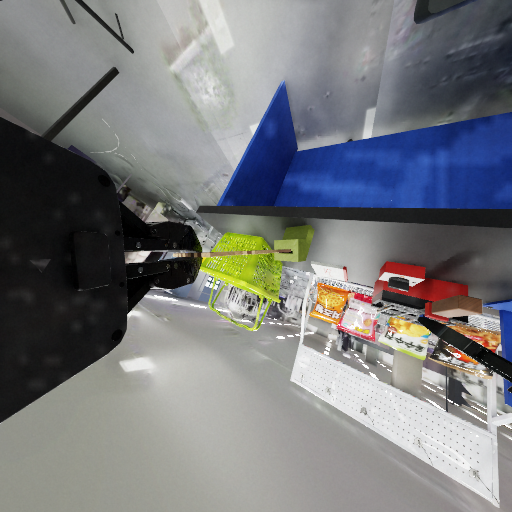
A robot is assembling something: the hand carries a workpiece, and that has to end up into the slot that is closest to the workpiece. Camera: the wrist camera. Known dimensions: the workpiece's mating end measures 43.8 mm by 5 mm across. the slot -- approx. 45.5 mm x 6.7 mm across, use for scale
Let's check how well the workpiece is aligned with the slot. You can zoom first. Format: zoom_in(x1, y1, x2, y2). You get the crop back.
zoom_in(200, 200, 310, 310)
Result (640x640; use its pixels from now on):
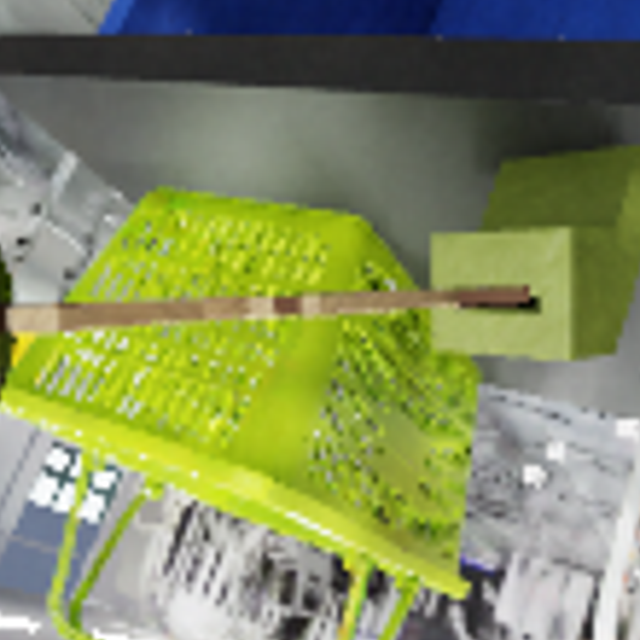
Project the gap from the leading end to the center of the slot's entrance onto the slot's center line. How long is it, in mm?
Unclear from this far: probably 11 to 49 mm. A closer look would settle it.
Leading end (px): (453, 294)
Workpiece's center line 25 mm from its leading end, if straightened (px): (407, 297)
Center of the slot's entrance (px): (493, 303)
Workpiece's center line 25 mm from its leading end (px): (409, 296)
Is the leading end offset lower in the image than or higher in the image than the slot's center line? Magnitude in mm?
Can't tell exactly from this view: probably between 10.0 mm higher and 0.0 mm. I'd look again from closer, or from another side.
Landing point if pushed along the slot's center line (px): (512, 291)
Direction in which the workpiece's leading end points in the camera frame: [0.73, -0.05, 0.68]
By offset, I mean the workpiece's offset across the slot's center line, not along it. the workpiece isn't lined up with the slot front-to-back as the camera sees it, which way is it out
forward, toward the camera
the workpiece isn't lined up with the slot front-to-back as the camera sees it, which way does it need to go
back, away from the camera
